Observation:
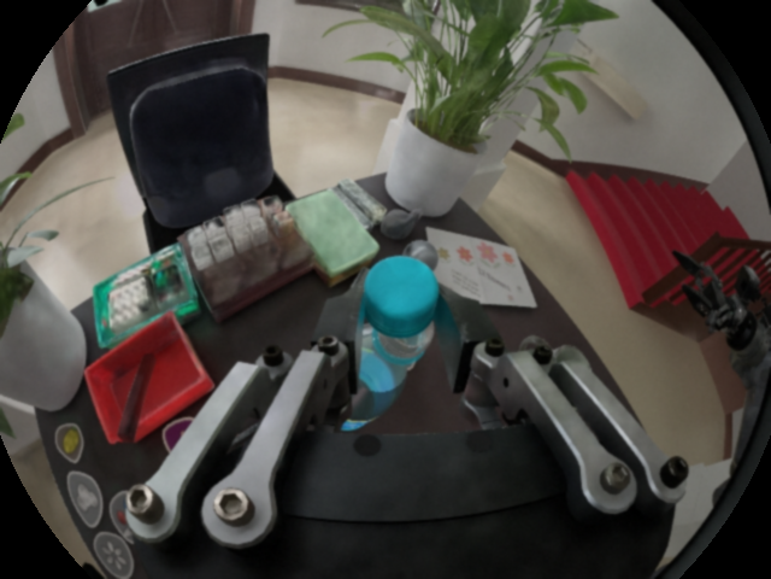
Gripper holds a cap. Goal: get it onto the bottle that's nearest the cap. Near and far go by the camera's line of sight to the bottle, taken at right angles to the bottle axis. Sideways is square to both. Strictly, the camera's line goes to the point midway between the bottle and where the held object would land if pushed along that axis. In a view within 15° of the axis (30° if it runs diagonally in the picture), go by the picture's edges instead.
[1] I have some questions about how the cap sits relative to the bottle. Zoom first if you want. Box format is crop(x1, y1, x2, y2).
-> crop(340, 260, 470, 390)
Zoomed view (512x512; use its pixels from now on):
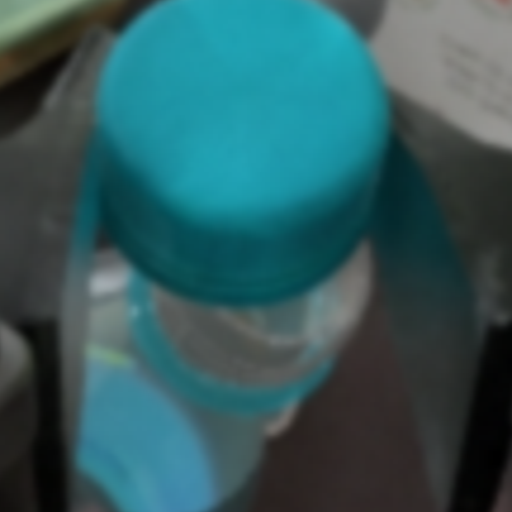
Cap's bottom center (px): (234, 176)
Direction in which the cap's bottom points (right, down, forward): [-0.02, 0.52, 0.85]
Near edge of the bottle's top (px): (225, 329)
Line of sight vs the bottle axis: 32.3 degrees
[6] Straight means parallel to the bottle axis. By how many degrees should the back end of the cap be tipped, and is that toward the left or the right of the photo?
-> 11.7°, toward the right.
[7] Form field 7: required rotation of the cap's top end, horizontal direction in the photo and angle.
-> Right, 11.7°
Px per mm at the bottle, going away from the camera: 7.2
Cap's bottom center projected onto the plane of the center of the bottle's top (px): (212, 209)
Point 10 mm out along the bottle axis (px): (310, 218)
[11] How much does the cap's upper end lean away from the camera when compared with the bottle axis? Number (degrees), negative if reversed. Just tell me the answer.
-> -8.7
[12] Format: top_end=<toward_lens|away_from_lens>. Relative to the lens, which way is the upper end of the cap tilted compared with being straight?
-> top_end=toward_lens
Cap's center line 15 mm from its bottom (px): (244, 105)
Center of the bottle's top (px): (279, 255)
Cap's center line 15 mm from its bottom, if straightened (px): (281, 107)
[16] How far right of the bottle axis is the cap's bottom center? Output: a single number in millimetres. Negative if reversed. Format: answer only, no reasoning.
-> -9.6
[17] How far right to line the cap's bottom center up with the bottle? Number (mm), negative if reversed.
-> 9.6
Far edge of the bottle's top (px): (328, 187)
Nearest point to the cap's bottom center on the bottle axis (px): (305, 225)
